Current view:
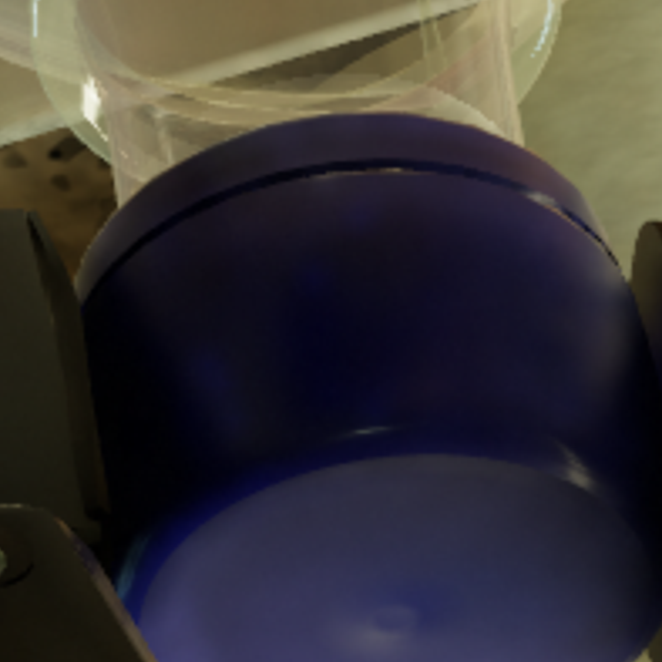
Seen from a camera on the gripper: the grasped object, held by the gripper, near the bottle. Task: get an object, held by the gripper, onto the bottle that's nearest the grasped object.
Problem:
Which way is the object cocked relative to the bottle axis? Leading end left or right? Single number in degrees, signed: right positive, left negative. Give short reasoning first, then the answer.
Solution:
Leading end at (335, 297)
20 mm back along its center line: (389, 591)
If it were straight, that would be at (379, 581)
The difference has a component of 8.0 px right
At about 20.2 px/mm, that's 8.0 / 20.2 = 0.4 mm
Its tail end leans asin(0.4 / 20) = 1° that way, so its leading end points left
So: -1

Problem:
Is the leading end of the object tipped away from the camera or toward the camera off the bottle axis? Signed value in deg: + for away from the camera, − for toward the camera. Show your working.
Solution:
If it were straight, the object would be seen about 46° from end-on
It's seen about 48° from end-on
Its tail end leans 48 - 46 = 2° away from the camera, so its leading end points toward the camera
So: -2

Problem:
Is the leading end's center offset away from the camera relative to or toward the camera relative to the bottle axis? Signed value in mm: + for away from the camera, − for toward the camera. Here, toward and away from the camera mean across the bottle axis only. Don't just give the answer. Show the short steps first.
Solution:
Leading end at (335, 297), bottle at (326, 228)
Gap along the axis ≈ 4.7 mm
Pushed straight on, it lands at (326, 237)
Its miss has a component of 8.9 px away from the camera
Scale that way ≈ 12.71 px/mm
Offset = 8.9 / 12.71 = 0.7 mm
So: 0.7

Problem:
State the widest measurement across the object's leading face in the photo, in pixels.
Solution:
549 px

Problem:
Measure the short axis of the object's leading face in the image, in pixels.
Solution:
363 px

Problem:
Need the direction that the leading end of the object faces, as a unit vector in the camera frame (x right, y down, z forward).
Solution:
[0.00, -0.68, 0.73]

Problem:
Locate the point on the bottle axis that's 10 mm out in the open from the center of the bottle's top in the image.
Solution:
(346, 358)

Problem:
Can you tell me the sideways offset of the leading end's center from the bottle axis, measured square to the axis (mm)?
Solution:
0.7 mm
